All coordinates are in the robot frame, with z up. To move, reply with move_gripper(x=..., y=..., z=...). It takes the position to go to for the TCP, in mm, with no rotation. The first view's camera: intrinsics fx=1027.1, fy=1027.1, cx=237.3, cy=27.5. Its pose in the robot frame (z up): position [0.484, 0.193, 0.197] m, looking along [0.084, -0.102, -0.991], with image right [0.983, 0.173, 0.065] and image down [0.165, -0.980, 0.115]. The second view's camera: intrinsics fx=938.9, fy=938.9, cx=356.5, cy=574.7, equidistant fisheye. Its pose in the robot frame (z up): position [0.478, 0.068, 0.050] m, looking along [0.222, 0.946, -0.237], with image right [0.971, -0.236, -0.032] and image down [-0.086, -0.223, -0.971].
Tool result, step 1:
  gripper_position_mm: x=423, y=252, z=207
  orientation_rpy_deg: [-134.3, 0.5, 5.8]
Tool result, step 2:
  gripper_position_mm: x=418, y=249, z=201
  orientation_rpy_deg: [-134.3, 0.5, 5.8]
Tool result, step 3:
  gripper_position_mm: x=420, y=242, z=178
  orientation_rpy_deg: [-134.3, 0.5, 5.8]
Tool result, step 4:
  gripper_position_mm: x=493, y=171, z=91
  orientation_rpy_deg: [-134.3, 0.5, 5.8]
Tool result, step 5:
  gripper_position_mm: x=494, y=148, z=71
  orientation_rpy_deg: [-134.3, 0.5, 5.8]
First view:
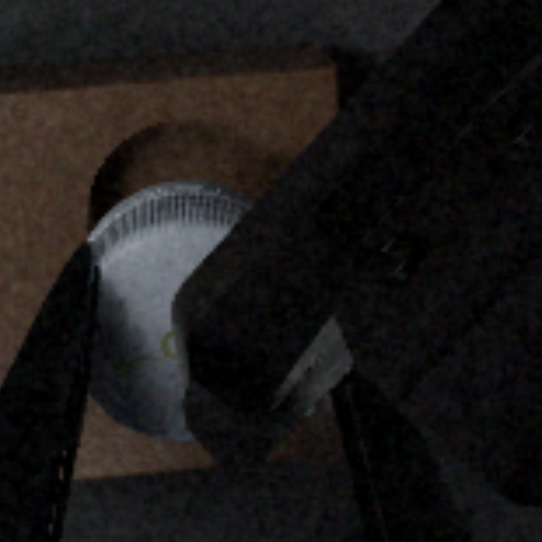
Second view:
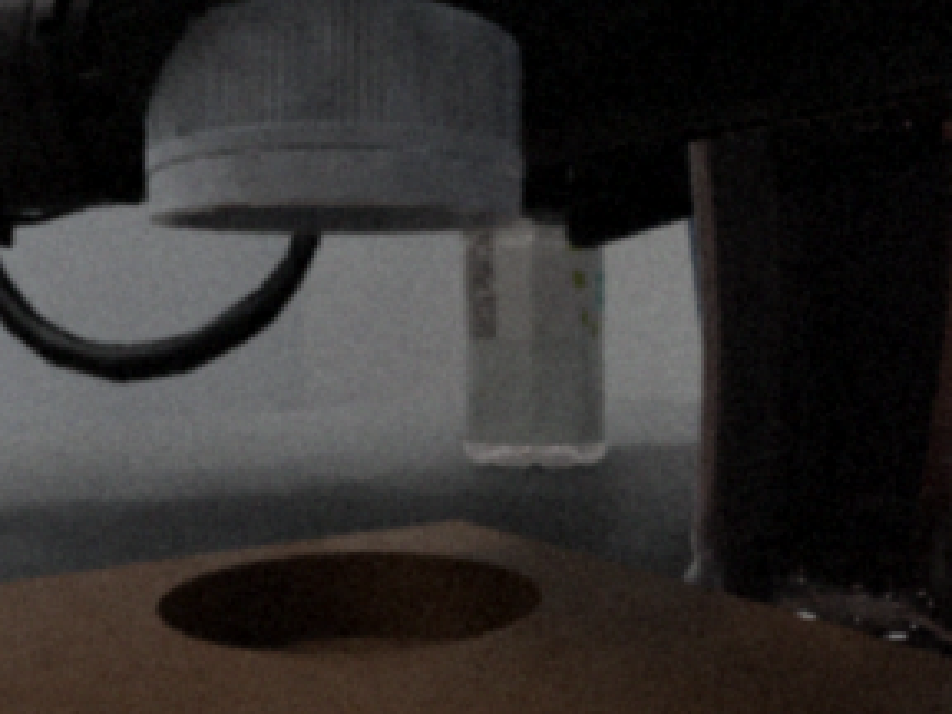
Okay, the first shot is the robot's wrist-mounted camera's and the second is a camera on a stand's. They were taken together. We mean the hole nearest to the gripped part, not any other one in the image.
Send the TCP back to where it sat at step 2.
move_gripper(x=418, y=249, z=201)
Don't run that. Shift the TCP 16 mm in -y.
move_gripper(x=494, y=132, z=71)
